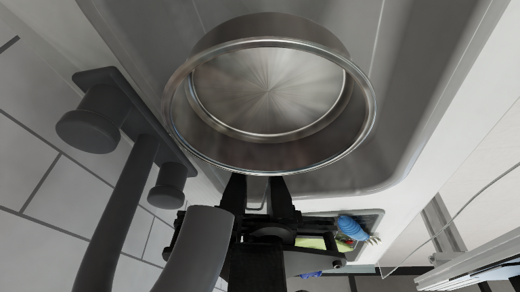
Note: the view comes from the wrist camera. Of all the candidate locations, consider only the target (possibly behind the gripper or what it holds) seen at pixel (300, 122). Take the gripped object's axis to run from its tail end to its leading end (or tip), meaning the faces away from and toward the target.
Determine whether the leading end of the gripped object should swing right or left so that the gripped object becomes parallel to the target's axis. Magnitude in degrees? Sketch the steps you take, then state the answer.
Leading end at (267, 90)
30 mm back along its center line: (267, 134)
If it were straight, that would be at (268, 131)
The difference has a component of 0.9 px left
At about 2.09 px/mm, that's 0.9 / 2.09 = 0.4 mm
Its tail end leans asin(0.4 / 30) = 1° that way, so its leading end points right
So: left, 1°
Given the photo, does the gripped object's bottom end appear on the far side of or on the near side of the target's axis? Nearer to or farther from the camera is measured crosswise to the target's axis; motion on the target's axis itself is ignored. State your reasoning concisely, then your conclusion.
Leading end at (267, 90), target at (300, 122)
Gap along the axis ≈ 3.6 mm
Pushed straight in, it lands at (267, 86)
Its miss has a component of 38.1 px to the near side
Scale that way ≈ 1.22 px/mm
Offset = 38.1 / 1.22 = 31.2 mm
So: near side
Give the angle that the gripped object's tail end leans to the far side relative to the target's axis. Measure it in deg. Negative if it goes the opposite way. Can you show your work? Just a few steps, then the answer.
If it were straight, the gripped object would be seen about 39° from end-on
It's seen about 43° from end-on
Its tail end leans 43 - 39 = 4° to the far side, so its leading end points to the near side
So: 4
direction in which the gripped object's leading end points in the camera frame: [0.02, -0.84, 0.55]
